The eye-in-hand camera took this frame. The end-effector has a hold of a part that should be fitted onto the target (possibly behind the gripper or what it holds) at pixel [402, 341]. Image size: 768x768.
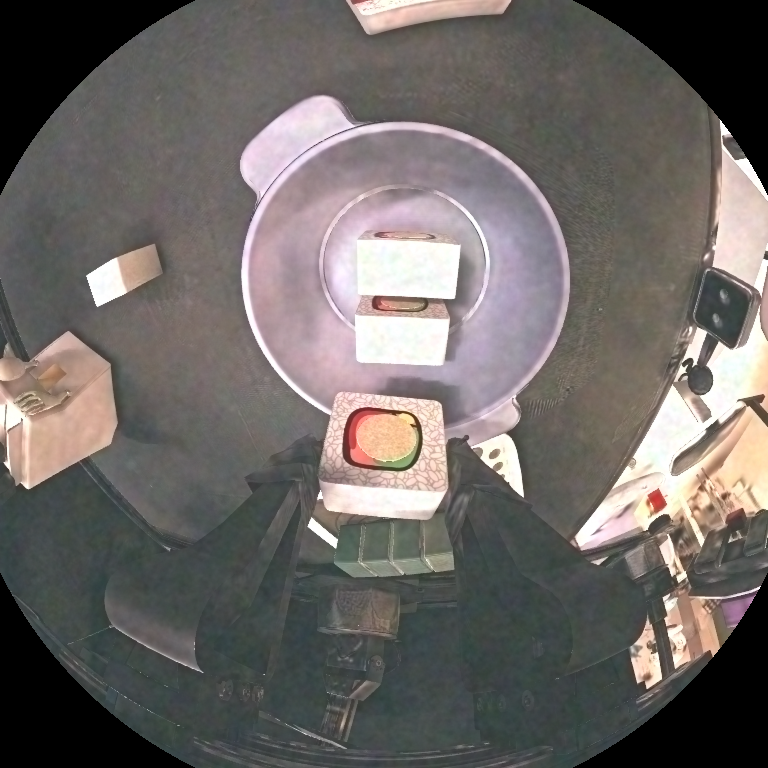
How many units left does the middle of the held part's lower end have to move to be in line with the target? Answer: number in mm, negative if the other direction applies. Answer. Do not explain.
-4.2
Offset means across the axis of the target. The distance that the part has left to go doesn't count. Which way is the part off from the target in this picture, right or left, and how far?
Left, 4.2 mm
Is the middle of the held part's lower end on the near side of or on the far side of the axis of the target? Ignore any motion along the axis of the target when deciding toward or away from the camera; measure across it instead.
far side
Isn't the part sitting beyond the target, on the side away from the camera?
Yes
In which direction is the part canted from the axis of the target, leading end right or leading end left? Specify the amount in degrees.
right, 1°
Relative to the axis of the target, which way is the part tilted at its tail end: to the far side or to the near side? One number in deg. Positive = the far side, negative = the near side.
7
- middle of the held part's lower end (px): [390, 367]
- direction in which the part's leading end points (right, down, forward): [0.07, -0.67, 0.74]
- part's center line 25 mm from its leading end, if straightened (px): [387, 408]
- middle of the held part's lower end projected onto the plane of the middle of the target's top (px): [391, 359]
